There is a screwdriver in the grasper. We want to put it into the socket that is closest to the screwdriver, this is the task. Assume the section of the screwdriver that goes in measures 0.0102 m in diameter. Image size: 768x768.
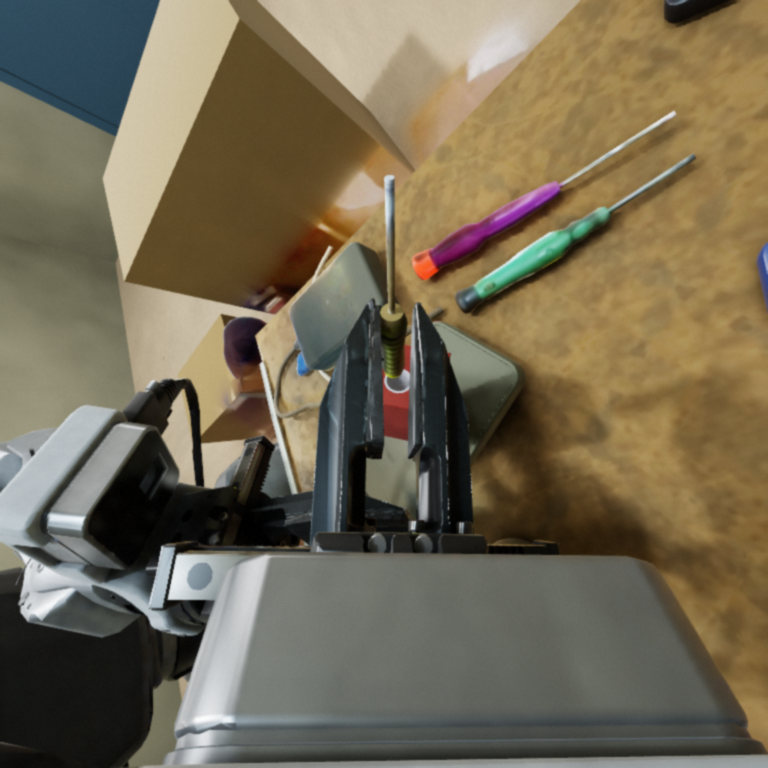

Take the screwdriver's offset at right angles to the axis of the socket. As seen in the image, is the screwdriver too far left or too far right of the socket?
Too far left
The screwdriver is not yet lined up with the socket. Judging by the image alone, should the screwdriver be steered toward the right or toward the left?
Toward the right
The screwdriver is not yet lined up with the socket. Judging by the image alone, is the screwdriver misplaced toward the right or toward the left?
Toward the left
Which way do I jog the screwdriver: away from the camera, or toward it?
away
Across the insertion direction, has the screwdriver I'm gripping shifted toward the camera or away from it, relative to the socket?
It has shifted toward the camera.
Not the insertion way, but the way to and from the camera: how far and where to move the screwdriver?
3.8 mm farther from the camera
